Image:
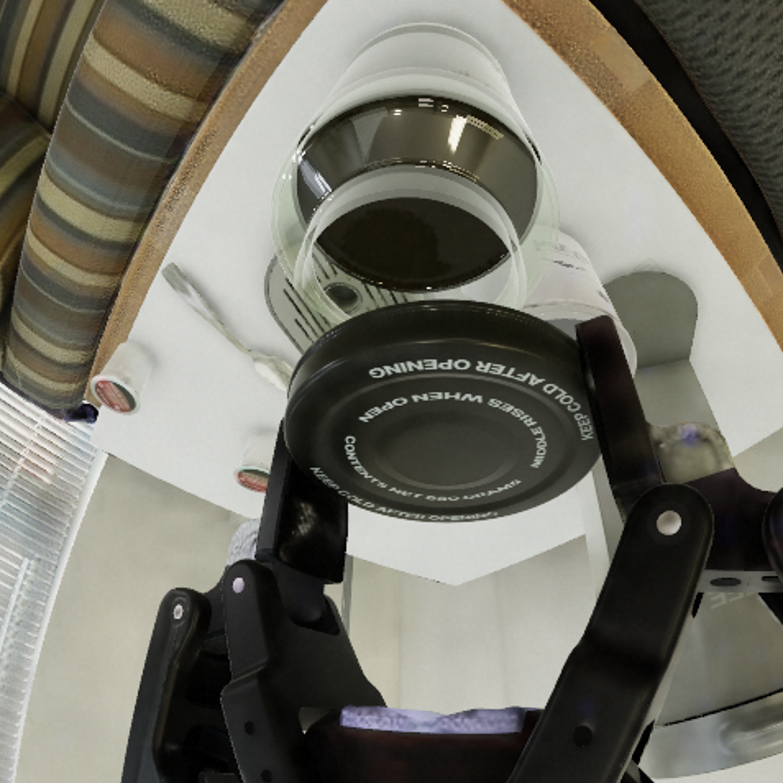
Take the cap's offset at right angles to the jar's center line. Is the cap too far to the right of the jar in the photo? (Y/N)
Y

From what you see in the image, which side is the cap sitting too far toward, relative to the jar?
The right

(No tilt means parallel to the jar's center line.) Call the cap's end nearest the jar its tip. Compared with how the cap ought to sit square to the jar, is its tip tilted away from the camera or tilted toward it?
Toward it

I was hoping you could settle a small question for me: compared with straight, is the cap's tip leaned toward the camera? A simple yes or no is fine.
Yes

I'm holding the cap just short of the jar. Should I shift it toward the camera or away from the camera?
I should shift it toward the camera.

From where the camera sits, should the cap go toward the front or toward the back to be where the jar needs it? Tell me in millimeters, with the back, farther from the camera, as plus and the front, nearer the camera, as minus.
-5.5 mm
